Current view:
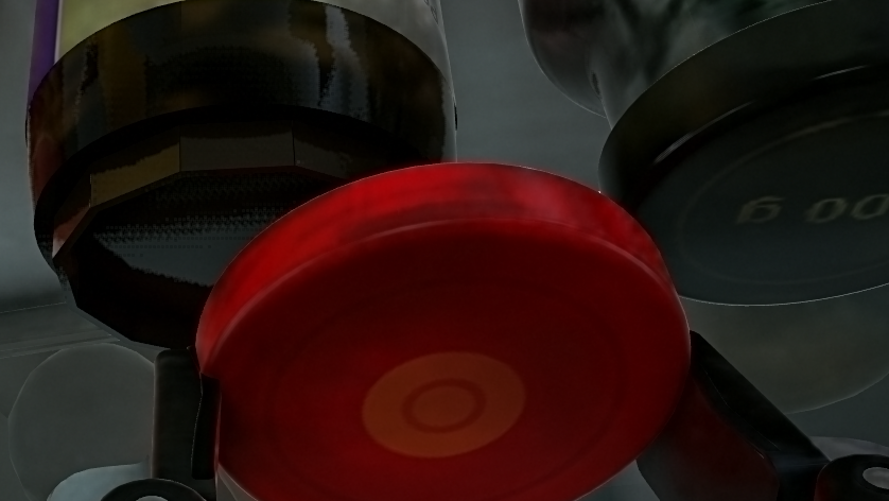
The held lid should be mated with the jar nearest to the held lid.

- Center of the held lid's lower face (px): (429, 344)
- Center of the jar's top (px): (244, 276)
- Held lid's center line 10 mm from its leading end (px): (442, 400)
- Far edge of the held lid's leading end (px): (433, 484)
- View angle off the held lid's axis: 48 degrees
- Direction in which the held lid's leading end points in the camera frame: [-0.03, -0.67, 0.74]
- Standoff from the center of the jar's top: 16.5 mm
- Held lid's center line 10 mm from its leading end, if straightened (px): (438, 412)
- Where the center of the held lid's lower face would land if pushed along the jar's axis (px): (416, 241)
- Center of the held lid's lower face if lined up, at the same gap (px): (248, 376)
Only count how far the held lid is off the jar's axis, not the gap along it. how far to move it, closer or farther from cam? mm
farther, 5.8 mm
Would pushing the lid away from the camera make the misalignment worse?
No
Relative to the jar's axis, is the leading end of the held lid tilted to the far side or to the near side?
Far side
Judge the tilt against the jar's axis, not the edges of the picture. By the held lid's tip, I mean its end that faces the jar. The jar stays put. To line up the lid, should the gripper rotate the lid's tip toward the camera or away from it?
Rotate the tip 16° toward the camera.
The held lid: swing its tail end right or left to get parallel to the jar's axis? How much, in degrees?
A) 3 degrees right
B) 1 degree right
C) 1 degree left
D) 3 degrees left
D
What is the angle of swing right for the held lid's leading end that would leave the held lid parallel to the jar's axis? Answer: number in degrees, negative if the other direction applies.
3
